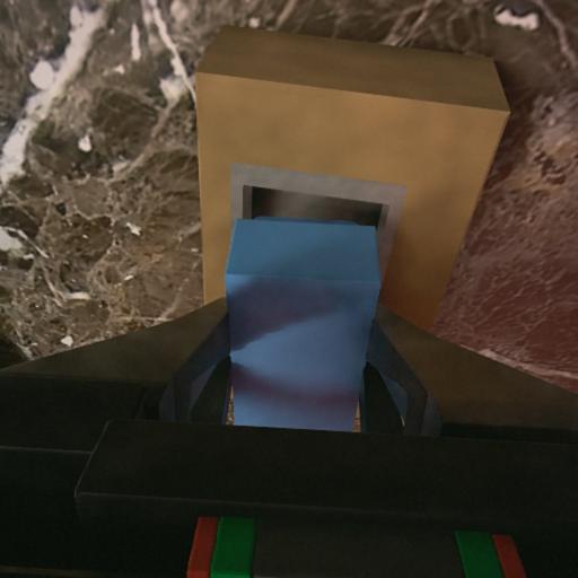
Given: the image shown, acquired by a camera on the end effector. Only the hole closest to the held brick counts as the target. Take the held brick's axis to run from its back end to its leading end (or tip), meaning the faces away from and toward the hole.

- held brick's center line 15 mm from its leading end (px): (298, 348)
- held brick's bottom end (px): (300, 306)
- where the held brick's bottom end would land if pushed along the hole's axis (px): (302, 296)
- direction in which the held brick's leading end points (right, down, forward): [0.05, -0.69, 0.72]

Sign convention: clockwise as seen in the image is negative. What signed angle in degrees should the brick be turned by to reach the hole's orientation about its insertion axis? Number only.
-2.6

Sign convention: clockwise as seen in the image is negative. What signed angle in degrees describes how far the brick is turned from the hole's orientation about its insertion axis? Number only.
2.6
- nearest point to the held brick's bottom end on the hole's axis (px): (301, 306)
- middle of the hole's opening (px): (303, 296)
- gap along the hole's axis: 3.7 mm
